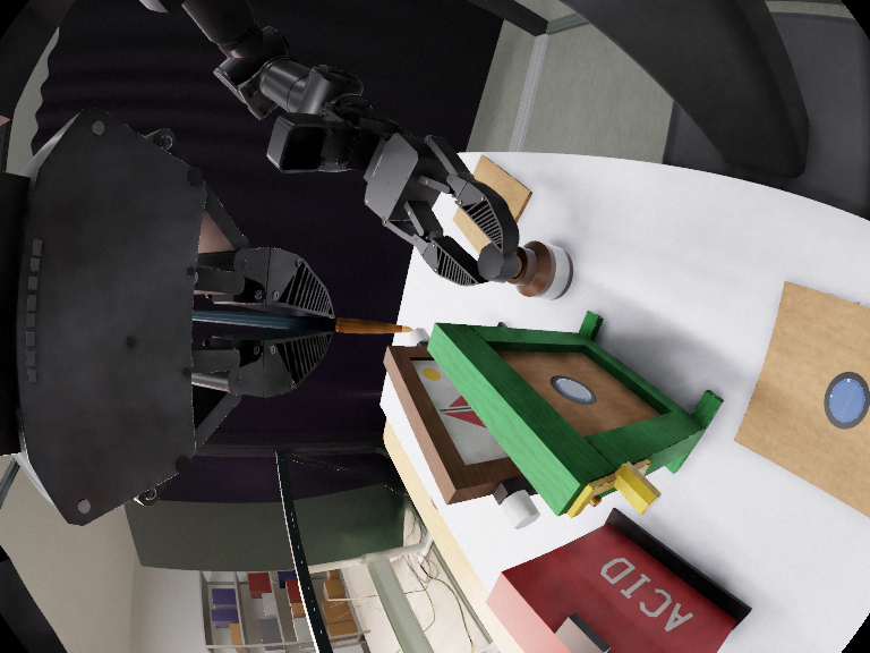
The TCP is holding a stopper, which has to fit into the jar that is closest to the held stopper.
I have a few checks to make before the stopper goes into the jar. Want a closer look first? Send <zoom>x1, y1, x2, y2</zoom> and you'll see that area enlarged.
<zoom>450, 200, 570, 320</zoom>
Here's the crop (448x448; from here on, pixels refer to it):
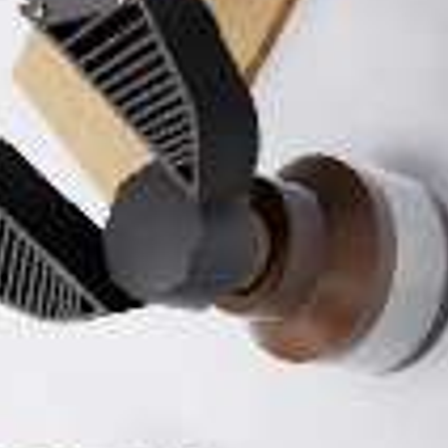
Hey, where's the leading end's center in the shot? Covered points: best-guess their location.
(238, 250)
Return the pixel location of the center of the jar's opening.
(241, 244)
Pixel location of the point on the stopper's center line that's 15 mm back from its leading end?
(194, 239)
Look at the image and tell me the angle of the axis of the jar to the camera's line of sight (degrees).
50.7
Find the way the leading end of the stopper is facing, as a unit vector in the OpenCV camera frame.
[0.81, 0.05, 0.58]
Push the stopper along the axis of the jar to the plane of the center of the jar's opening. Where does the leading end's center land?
(247, 252)
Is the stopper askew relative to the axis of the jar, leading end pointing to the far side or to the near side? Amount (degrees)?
7.3 degrees to the far side
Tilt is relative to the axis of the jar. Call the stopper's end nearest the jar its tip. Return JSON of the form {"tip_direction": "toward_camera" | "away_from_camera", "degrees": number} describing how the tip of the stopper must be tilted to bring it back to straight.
{"tip_direction": "toward_camera", "degrees": 7.3}
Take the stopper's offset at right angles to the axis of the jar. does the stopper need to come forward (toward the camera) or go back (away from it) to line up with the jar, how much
back, 2.8 mm
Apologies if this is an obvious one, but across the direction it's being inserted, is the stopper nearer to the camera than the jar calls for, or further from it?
nearer
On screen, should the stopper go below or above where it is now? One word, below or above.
above
